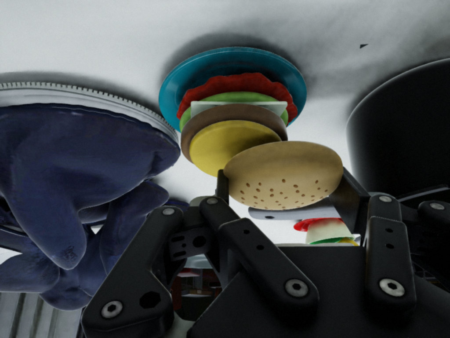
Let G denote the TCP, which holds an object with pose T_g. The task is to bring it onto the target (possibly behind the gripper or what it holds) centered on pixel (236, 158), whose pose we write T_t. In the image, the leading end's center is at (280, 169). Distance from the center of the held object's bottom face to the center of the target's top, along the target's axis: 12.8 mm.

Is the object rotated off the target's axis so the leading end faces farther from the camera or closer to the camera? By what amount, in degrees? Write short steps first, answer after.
Leading end at (280, 169)
20 mm back along its center line: (283, 201)
If it were straight, that would be at (284, 201)
The difference has a component of 0.1 px closer to the camera
At about 0.58 px/mm, that's 0.1 / 0.58 = 0.2 mm
Its back end leans asin(0.2 / 20) = 1° that way, so its leading end points farther from the camera
So: 1 degree farther

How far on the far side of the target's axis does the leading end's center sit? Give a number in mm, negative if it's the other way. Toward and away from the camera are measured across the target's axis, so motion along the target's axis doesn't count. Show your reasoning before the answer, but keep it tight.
Leading end at (280, 169), target at (236, 158)
Gap along the axis ≈ 12.8 mm
Pushed straight on, it lands at (277, 150)
Its miss has a component of 4.1 px closer to the camera
Scale that way ≈ 0.76 px/mm
Offset = 4.1 / 0.76 = 5.4 mm
So: -5.4
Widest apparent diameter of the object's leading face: 117 px
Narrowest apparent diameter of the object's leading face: 50 px
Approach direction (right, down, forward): [-0.03, -0.90, 0.43]
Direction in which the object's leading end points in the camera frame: [-0.02, -0.90, 0.44]
